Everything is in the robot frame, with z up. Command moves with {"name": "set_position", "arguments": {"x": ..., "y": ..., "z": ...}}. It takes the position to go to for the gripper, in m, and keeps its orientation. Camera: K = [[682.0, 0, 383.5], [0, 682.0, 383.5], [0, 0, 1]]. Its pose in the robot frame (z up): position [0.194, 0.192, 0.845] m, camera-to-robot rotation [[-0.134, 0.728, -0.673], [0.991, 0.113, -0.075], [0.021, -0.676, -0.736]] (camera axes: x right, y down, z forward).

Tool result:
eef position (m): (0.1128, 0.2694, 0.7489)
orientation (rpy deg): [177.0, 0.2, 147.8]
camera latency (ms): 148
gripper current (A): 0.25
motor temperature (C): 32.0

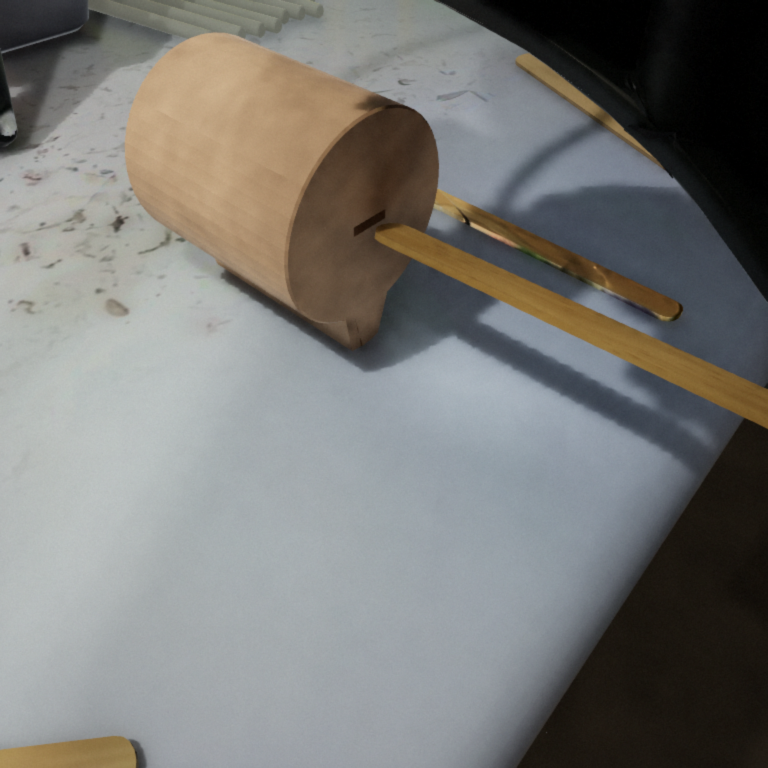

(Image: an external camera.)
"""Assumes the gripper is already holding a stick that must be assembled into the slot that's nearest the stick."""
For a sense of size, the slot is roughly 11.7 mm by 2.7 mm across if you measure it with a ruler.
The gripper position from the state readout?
(0.1128, 0.2694, 0.7489)
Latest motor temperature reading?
32.0 C
